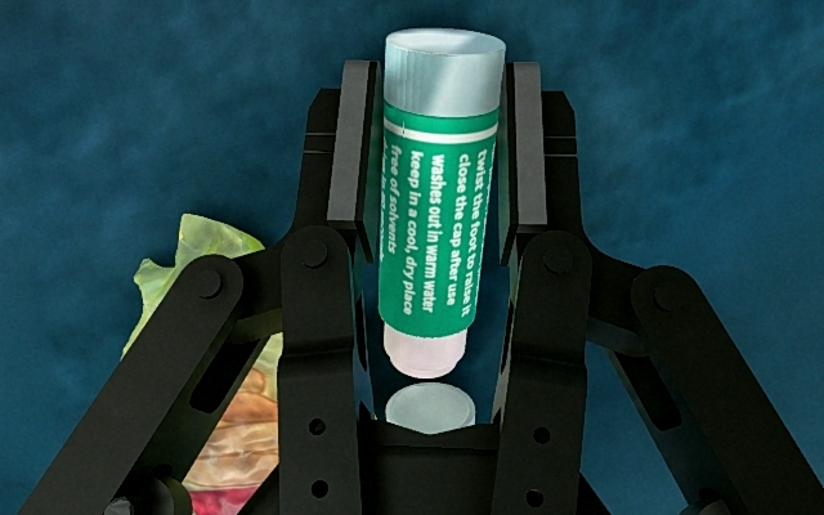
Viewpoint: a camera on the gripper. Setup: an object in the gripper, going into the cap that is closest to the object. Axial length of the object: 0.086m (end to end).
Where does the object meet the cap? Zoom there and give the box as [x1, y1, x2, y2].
[170, 15, 670, 515]
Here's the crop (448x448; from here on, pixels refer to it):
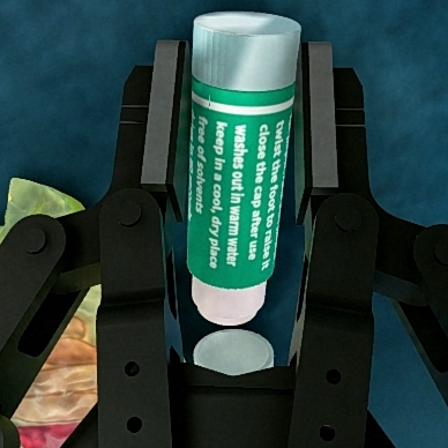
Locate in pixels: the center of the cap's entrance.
(233, 351)
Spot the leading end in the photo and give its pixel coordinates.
(227, 306)
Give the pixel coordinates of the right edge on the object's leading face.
(257, 307)
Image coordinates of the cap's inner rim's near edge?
(234, 374)
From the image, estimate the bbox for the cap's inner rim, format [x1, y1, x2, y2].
[198, 331, 267, 374]
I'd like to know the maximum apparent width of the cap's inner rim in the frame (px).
69 px
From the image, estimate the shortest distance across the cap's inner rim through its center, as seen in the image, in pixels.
42 px
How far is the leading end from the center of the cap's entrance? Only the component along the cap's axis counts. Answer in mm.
19.2 mm
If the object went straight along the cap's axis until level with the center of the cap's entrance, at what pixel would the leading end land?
(228, 356)
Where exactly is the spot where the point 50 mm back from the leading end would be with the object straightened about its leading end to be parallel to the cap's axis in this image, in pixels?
(224, 152)
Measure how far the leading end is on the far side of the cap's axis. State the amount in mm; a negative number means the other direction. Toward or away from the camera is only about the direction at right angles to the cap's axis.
-2.2
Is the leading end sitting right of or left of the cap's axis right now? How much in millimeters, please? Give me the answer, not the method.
left, 1.7 mm
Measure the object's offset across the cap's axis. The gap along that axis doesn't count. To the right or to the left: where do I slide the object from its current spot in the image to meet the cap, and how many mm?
To the right, 1.7 mm
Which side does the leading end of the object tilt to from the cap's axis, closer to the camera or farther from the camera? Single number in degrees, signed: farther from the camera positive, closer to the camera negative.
6
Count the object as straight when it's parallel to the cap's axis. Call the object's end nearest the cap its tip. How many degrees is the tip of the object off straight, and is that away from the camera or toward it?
6°, away from the camera
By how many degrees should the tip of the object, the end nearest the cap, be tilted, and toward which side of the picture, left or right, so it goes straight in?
4° to the right
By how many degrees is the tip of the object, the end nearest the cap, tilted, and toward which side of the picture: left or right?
4° to the left
